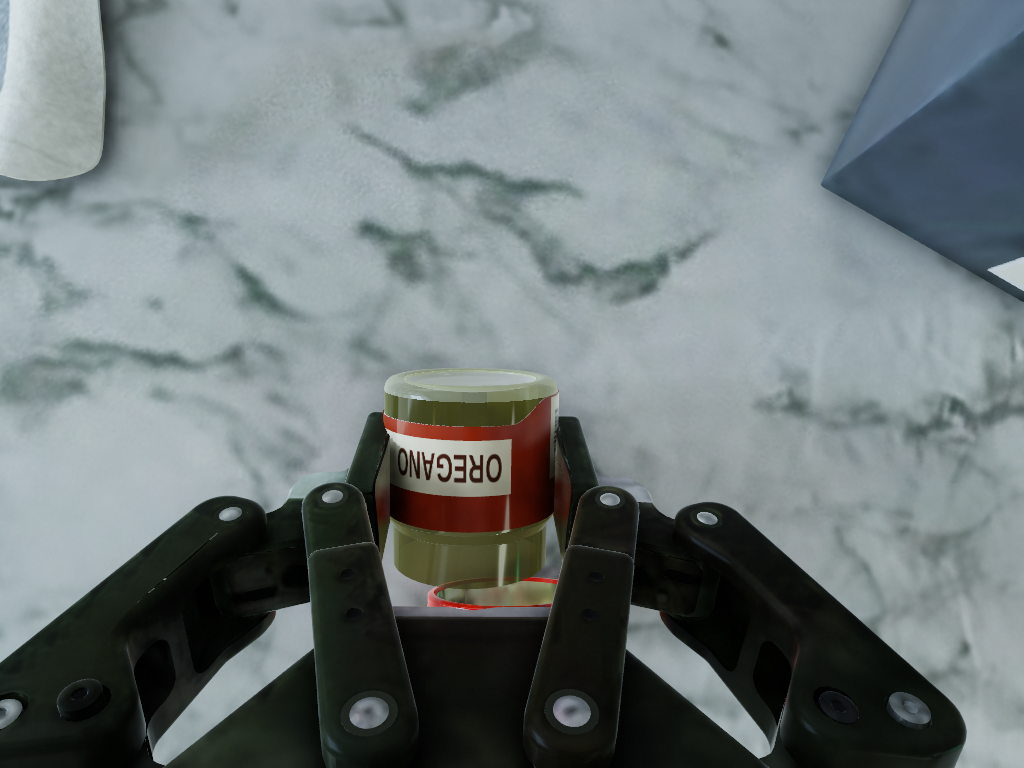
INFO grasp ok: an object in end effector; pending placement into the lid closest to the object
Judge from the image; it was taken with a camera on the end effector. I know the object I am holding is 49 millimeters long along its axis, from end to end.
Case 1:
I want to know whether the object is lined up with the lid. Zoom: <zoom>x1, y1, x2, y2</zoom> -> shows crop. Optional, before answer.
<zoom>300, 340, 680, 720</zoom>
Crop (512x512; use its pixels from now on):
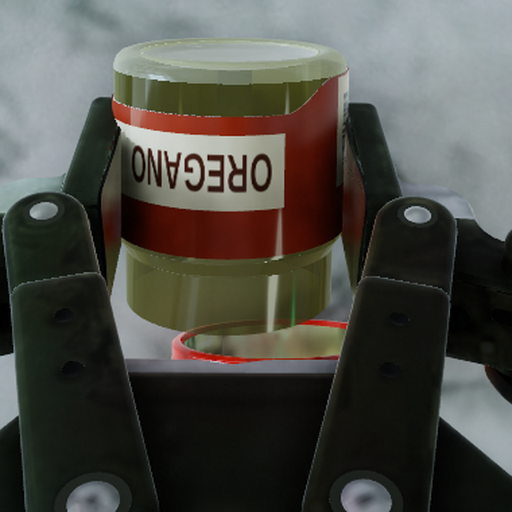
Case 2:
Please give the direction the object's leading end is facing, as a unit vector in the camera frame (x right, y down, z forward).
[-0.01, 0.99, 0.14]
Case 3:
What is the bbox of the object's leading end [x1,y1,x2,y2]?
[126, 257, 330, 336]
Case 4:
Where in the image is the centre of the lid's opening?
(280, 337)
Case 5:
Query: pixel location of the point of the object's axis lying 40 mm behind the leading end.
(230, 92)
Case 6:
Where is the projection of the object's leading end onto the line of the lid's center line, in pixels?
(280, 287)
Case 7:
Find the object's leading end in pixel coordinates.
(229, 292)
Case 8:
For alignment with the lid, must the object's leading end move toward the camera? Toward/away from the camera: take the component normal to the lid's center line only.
No
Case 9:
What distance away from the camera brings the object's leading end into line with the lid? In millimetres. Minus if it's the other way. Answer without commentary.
5
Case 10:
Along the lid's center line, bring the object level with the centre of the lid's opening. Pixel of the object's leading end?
(229, 343)
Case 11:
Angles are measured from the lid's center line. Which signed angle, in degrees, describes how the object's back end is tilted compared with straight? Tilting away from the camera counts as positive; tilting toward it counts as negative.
-14°
